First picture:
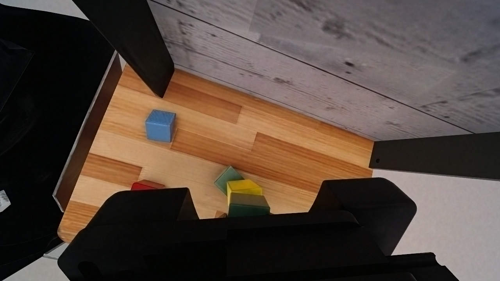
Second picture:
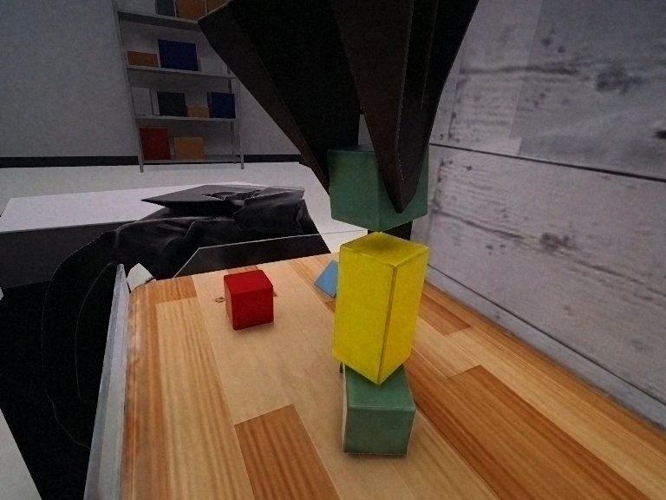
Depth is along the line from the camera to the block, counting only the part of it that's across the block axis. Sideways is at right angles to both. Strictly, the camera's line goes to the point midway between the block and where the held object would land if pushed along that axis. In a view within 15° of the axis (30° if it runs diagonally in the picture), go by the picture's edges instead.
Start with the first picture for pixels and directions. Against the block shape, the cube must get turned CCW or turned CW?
CCW

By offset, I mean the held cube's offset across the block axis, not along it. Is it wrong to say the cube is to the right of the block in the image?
Yes

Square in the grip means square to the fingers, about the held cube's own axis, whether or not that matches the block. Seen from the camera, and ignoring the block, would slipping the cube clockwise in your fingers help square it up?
No

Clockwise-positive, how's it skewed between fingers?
+9°

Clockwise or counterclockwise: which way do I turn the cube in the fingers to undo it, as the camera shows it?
counterclockwise

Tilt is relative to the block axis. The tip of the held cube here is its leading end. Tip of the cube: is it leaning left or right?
Right.
